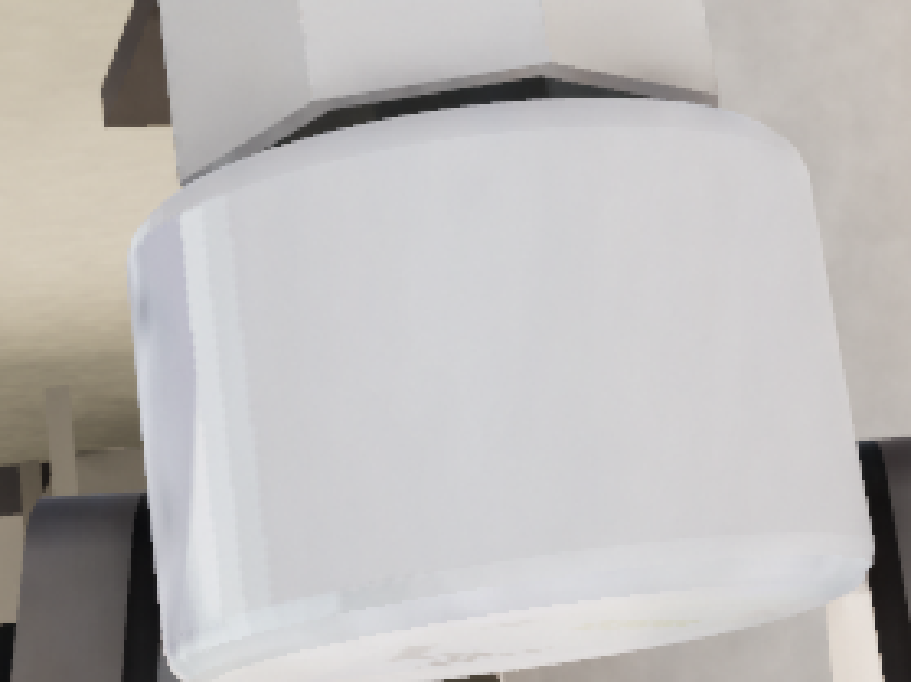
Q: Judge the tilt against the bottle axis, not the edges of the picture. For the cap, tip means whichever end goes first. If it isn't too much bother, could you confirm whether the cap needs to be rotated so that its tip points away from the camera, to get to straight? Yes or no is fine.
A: Yes
